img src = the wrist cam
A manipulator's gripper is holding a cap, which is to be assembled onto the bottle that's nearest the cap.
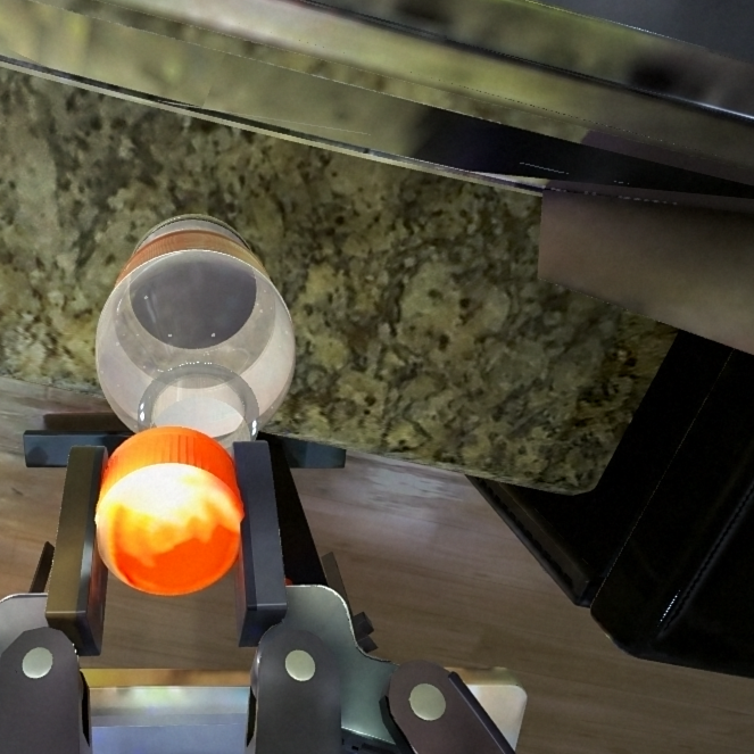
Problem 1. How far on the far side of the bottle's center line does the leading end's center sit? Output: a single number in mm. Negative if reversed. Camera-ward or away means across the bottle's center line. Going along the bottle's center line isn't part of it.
-0.2
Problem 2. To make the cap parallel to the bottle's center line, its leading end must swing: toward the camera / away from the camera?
toward
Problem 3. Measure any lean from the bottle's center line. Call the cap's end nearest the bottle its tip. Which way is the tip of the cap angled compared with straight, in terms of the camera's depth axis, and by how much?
Away from the camera, 2°
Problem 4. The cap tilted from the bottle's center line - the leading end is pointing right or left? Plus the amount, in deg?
left, 1°
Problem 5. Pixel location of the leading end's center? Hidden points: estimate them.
(170,490)
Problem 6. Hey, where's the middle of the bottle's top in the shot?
(198,421)
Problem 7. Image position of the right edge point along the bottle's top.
(260,421)
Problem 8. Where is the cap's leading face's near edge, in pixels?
(170,426)
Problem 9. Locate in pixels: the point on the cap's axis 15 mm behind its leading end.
(170,529)
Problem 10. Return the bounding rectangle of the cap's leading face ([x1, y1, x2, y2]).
[100, 426, 239, 549]
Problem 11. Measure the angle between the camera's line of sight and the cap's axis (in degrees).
29°
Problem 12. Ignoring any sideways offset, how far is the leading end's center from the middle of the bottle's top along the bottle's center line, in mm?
34.6 mm
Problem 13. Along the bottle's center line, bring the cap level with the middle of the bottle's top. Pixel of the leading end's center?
(173,420)
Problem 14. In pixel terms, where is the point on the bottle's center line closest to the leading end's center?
(201,490)
